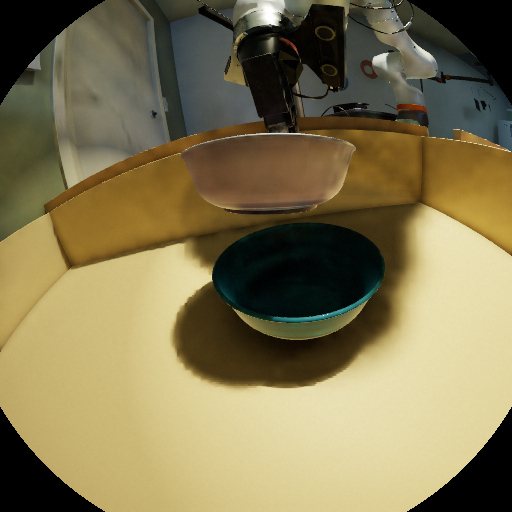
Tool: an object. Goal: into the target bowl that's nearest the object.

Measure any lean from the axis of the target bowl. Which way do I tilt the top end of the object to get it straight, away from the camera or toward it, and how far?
Toward the camera, 6 degrees
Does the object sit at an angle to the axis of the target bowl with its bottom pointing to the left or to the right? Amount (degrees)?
6° left
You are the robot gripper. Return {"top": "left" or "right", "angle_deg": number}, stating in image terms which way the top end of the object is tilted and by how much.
{"top": "right", "angle_deg": 6}
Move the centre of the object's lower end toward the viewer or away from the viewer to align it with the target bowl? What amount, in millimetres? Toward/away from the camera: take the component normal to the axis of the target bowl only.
23 mm toward
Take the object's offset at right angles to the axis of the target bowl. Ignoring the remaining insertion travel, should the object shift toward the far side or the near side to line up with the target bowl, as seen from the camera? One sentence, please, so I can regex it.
It should shift toward the near side.
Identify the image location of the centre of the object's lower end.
(270, 205)
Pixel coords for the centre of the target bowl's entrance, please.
(297, 255)
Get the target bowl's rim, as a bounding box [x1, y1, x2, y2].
[216, 224, 381, 315]
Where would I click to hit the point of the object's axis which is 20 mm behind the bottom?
(269, 177)
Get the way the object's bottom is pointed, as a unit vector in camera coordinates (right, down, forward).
[0.06, 0.92, 0.40]
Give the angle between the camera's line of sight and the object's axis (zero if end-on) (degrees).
81
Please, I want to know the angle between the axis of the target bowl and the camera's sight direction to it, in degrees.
60
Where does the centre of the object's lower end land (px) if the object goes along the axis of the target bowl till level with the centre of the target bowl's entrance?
(275, 243)
